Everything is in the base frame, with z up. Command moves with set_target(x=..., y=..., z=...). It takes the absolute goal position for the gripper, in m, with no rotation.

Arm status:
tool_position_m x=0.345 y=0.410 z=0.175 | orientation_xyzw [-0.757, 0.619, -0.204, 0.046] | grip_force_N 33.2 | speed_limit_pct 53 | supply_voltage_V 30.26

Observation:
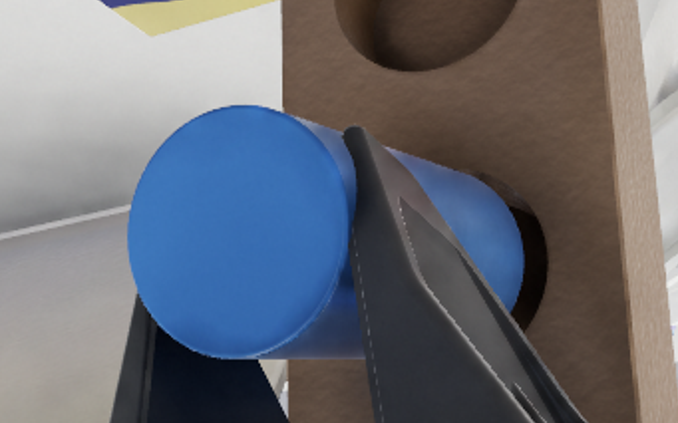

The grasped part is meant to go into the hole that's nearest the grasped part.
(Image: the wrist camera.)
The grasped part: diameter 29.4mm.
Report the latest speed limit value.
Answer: 53%
